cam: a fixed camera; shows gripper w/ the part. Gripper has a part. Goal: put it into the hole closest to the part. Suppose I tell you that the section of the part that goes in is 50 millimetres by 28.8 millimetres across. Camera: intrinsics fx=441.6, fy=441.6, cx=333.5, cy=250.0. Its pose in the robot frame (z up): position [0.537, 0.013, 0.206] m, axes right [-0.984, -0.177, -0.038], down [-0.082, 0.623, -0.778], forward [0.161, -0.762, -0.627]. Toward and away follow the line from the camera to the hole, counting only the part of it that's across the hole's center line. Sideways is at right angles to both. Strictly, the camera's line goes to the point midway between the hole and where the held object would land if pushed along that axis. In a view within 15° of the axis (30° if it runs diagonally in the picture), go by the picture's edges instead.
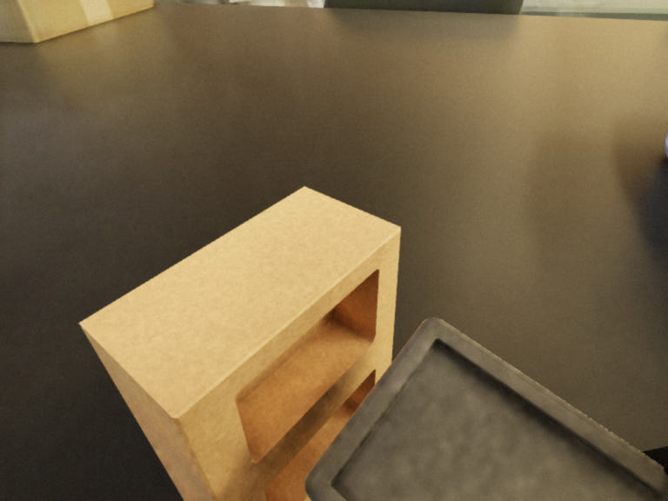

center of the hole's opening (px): (319, 362)
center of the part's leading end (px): (373, 406)
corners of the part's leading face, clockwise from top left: (428, 312), (427, 349), (321, 492), (296, 487)
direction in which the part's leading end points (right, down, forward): [-0.75, -0.49, 0.44]
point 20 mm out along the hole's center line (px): (384, 407)
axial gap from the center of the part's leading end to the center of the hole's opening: 14.8 mm
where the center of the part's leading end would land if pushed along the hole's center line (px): (328, 375)
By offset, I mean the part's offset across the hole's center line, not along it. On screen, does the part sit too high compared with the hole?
No
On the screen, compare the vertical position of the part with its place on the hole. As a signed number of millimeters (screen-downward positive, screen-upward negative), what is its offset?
+1.3 mm
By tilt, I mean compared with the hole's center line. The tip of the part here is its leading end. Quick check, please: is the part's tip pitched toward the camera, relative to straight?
Yes
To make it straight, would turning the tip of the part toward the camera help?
No
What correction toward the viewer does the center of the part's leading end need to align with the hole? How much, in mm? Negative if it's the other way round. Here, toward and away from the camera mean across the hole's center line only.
+9.3
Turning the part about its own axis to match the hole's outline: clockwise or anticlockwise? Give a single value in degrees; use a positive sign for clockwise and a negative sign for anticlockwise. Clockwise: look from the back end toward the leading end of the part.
+20
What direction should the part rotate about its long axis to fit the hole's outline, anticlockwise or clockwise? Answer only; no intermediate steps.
clockwise
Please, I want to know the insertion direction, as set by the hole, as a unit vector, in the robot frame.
[0.87, -0.50, 0.00]
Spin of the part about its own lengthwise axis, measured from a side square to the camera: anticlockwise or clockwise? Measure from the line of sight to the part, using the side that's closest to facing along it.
clockwise
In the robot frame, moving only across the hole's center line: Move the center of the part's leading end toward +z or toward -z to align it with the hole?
+z
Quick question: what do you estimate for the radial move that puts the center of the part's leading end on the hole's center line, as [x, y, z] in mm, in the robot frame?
[1.5, 2.7, 8.9]
